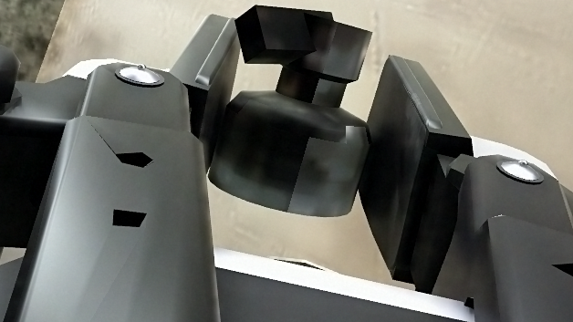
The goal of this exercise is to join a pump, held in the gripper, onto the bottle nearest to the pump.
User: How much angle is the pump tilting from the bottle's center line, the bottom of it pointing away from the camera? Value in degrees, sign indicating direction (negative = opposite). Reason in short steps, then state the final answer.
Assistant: If it were straight, the pump would be seen about 76° from end-on
It's seen about 78° from end-on
Its top leans 78 - 76 = 2° farther from the camera, so its bottom points closer to the camera
So: -2
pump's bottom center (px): [279, 194]
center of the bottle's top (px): [308, 279]
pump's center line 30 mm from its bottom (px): [330, 22]
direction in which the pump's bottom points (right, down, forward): [-0.28, 0.94, 0.18]
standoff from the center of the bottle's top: 13.0 mm
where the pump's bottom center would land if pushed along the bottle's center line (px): [259, 264]
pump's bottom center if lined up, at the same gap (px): [329, 209]
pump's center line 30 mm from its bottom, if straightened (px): [329, 21]
